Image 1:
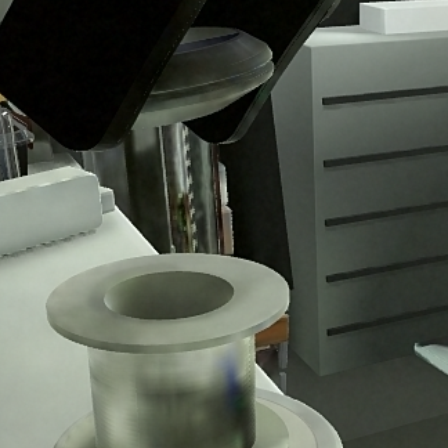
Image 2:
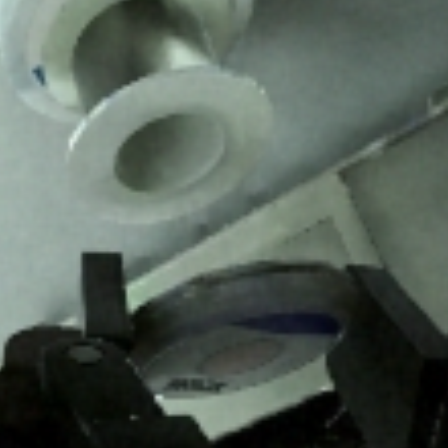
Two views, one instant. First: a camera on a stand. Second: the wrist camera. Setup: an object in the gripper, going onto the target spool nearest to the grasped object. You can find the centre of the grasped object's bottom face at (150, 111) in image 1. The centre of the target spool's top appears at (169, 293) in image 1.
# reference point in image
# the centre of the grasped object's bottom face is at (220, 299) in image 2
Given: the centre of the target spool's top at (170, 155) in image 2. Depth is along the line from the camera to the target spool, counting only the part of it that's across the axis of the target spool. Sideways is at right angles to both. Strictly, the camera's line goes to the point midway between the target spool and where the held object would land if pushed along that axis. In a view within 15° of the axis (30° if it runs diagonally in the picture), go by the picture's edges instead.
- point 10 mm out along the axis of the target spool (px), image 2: (184, 194)
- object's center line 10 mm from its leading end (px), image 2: (237, 351)
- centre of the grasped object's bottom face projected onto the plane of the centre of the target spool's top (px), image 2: (171, 156)
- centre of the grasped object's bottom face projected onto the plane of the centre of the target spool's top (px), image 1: (168, 293)

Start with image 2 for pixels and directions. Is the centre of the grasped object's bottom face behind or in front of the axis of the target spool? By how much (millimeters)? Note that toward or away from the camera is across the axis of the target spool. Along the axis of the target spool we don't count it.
behind, 0.2 mm

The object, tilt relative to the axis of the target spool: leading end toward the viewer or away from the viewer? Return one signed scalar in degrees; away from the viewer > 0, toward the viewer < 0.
-6
